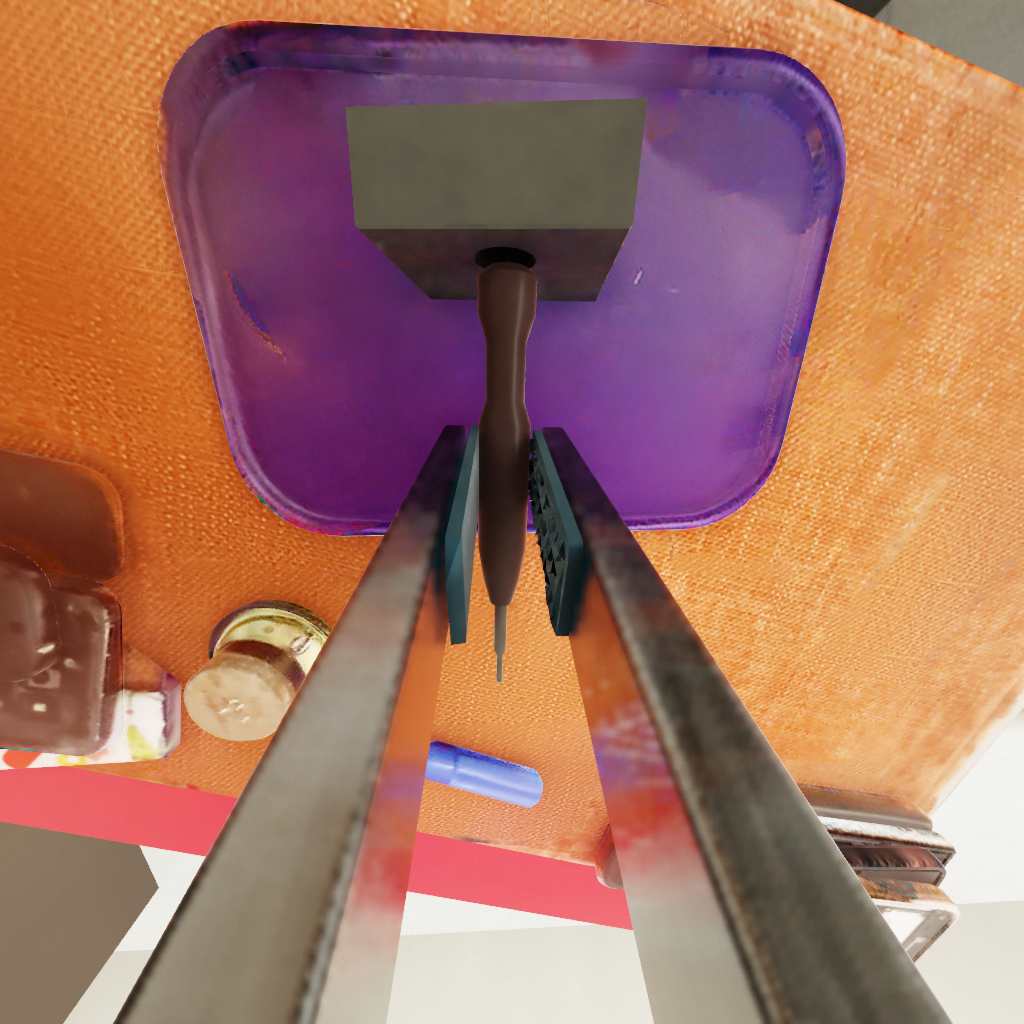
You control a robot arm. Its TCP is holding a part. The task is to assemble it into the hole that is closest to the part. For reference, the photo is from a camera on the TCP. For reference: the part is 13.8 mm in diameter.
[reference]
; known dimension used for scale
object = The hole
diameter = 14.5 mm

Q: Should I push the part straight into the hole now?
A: Not yet. Move the part 1 mm to the left and 2 mm further from the camera. Then push it straight in.
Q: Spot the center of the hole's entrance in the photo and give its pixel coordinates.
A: (505, 260)
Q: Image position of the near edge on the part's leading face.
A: (508, 259)
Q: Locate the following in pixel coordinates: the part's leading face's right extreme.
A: (535, 271)
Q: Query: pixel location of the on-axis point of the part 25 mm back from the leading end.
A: (505, 385)
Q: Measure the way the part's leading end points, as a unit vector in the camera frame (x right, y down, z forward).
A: [0.03, -0.96, -0.29]
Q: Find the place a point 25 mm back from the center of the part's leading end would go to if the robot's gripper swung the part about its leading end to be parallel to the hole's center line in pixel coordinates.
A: (504, 384)
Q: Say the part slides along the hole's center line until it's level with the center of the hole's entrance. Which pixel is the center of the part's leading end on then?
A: (508, 257)
